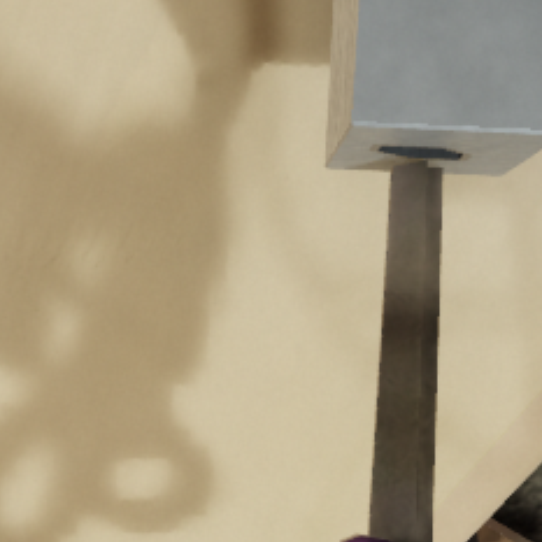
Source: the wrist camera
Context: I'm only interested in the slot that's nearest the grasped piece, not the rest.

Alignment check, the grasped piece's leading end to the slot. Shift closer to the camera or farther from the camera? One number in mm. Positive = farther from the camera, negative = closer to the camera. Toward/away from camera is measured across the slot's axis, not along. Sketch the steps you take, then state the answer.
Leading end at [417, 162], slot at [420, 153]
Gap along the axis ≈ 0.5 mm
Pushed straight in, it lands at [417, 158]
Its miss has a component of 5.6 px farther from the camera
Scale that way ≈ 1.42 px/mm
Offset = 5.6 / 1.42 = 3.9 mm
Answer: -3.9
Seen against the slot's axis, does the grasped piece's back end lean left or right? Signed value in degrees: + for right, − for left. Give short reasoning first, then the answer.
Leading end at [417, 162]
50 mm back along its center line: [406, 458]
If it were straight, that would be at [393, 457]
The difference has a component of 12.4 px right
At about 5.55 px/mm, that's 12.4 / 5.55 = 2.2 mm
Its back end leans asin(2.2 / 50) = 3° that way, so its leading end points left
Answer: 3
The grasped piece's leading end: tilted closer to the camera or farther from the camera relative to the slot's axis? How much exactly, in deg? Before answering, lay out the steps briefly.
If it were straight, the grasped piece would be seen about 78° from end-on
It's seen about 73° from end-on
Its back end leans 78 - 73 = 5° closer to the camera, so its leading end points farther from the camera
Answer: 5° farther
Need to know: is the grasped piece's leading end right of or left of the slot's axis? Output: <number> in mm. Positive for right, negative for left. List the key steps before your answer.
Leading end at [417, 162], slot at [420, 153]
Gap along the axis ≈ 0.5 mm
Pushed straight in, it lands at [417, 158]
Its miss has a component of 3.0 px left
Scale that way ≈ 6.02 px/mm
Offset = 3.0 / 6.02 = 0.5 mm
Answer: -0.5
